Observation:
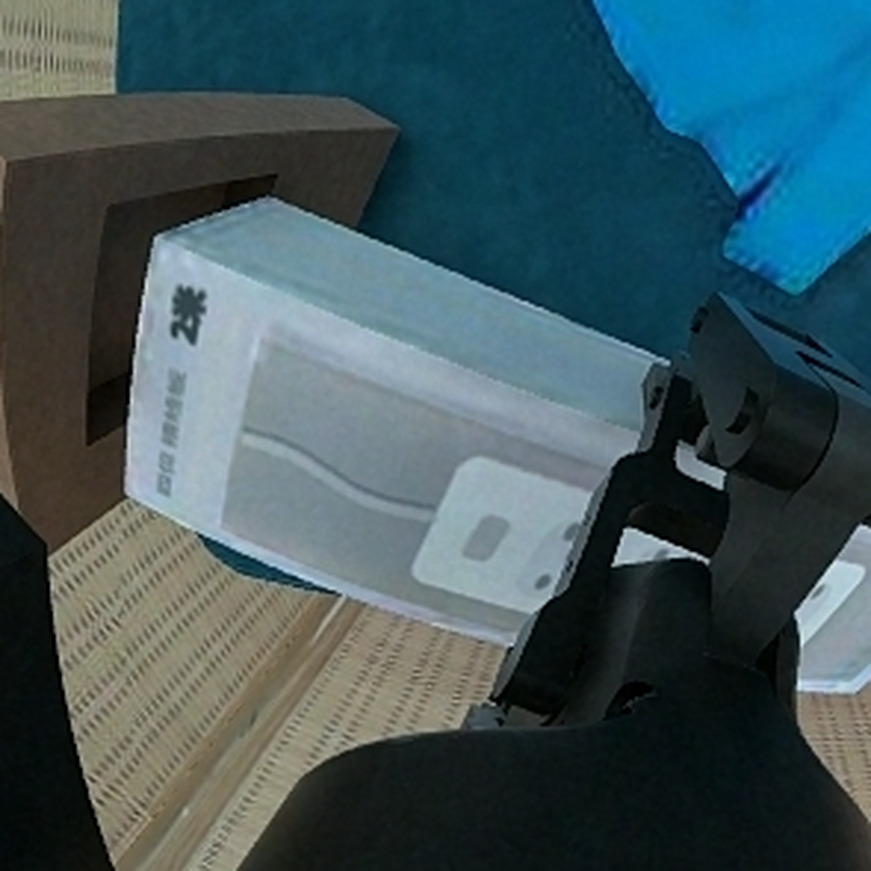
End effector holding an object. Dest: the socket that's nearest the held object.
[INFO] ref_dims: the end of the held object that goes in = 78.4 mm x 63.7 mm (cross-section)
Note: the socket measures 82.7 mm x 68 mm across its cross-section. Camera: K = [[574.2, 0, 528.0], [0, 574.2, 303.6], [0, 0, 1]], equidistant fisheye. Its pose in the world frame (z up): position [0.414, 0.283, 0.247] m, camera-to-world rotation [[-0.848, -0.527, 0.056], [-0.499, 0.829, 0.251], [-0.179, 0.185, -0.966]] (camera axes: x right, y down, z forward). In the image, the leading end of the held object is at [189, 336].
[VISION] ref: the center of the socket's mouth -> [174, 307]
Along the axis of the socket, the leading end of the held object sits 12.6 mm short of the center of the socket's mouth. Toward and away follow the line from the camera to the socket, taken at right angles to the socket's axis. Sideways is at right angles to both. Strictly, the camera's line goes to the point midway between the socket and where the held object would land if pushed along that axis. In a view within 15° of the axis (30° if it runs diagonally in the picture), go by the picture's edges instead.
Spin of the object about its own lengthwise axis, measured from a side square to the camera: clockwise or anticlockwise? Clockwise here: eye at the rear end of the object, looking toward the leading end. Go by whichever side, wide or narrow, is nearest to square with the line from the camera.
anticlockwise

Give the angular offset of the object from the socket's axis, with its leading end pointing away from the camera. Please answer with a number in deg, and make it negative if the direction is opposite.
-7

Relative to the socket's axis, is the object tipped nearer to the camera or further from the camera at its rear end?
further

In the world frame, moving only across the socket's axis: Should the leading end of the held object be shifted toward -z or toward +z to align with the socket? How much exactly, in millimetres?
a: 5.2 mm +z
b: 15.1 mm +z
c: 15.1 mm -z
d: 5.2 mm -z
d

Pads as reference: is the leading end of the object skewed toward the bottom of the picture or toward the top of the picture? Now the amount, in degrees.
0 deg

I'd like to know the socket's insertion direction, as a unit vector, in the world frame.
[1.00, 0.00, 0.00]

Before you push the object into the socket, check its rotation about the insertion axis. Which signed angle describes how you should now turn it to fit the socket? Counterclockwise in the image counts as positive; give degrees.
+6°

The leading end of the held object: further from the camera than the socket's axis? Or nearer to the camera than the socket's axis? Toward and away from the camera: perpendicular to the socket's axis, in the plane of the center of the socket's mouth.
nearer

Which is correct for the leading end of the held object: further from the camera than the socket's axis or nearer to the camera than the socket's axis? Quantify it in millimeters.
nearer, 3.7 mm

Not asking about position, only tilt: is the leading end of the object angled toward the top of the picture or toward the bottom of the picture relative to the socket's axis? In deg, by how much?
down, 13 deg

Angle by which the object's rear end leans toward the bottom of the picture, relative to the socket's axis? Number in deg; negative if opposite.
-13

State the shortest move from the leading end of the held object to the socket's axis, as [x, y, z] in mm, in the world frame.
[0.0, -0.8, -5.2]
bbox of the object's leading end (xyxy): [122, 194, 265, 495]
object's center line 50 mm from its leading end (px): [342, 405]
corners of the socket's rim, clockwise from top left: [106, 205], [278, 173], [219, 368], [85, 448]
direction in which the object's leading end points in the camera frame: [-0.91, -0.38, -0.14]
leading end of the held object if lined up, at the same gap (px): [201, 330]
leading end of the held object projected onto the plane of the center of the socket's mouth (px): [162, 313]
